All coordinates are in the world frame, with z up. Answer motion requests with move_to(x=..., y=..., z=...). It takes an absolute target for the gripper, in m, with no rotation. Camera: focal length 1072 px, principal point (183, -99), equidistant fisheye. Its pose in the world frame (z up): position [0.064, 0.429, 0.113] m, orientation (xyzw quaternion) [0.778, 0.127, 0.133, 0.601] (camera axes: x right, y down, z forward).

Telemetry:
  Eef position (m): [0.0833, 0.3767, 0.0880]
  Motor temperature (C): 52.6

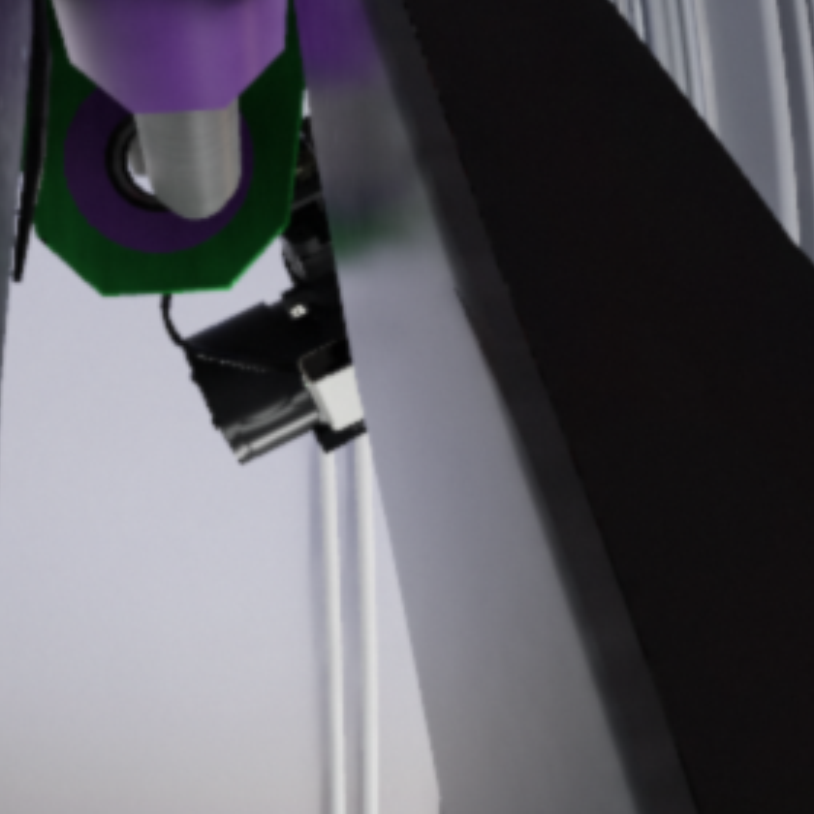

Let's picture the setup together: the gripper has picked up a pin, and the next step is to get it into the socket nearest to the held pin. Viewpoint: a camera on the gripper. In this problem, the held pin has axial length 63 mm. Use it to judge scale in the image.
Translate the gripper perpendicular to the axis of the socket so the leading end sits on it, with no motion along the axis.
move_to(x=0.0802, y=0.3755, z=0.0850)
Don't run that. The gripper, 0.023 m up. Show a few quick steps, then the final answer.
Now at [0.0833, 0.3767, 0.0880]
Move by [0.0000, 0.0000, 0.0230]
x: 0.0833 + 0.0000 = 0.0833
y: 0.3767 + 0.0000 = 0.3767
z: 0.0880 + 0.0230 = 0.1110
So: move_to(x=0.0833, y=0.3767, z=0.1110)
